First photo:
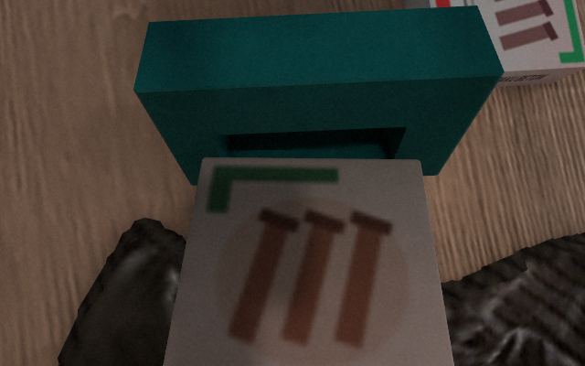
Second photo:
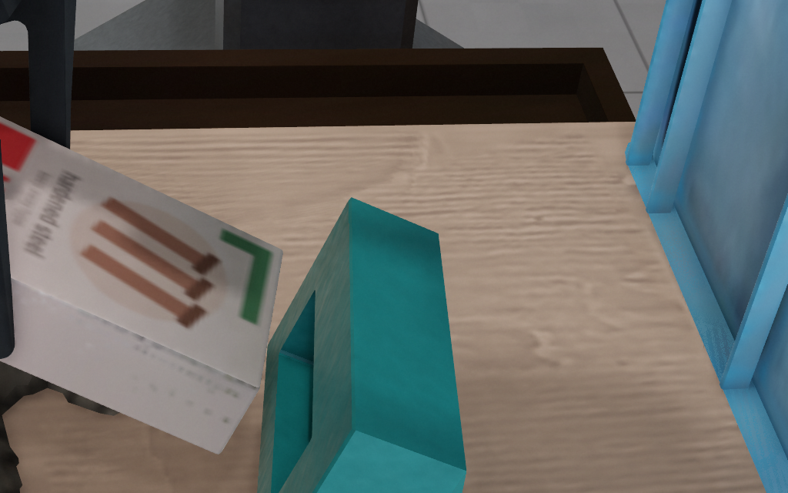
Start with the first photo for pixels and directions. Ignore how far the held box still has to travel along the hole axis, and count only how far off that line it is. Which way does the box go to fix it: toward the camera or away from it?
Away from the camera, 9.0 mm.
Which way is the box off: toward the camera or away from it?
Toward the camera, 9.0 mm.
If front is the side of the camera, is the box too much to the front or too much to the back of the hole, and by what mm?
Too much to the front, 9.0 mm.
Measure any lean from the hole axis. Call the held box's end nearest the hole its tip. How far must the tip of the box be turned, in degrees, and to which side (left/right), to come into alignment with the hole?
3 degrees, left
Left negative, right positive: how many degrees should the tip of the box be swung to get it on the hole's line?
-3°
